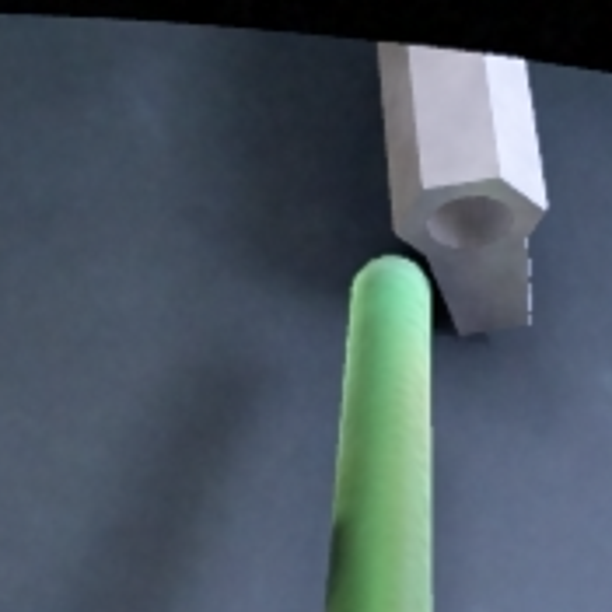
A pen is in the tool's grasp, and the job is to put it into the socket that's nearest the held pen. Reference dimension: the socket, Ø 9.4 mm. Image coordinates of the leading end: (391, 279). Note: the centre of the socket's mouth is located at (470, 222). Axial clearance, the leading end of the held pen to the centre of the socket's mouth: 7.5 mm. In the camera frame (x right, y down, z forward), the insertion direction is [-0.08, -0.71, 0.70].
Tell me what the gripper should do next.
Swing the pen's back end 4 degrees right and 18 degrees farther from the camera, pivoting on its leading end. Move the pen 0.009 m right and 0.002 m farther from the camera. Then push it straight in.

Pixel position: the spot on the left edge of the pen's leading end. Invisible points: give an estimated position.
(355, 281)

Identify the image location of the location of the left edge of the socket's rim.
(427, 227)

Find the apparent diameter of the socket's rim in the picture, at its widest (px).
86

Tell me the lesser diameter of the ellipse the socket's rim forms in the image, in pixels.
52

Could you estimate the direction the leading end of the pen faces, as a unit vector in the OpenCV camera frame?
[0.01, -0.47, 0.88]

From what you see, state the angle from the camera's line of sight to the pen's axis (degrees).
37

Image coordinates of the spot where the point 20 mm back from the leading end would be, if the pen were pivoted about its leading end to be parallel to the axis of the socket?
(406, 449)

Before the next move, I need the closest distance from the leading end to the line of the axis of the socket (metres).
0.009
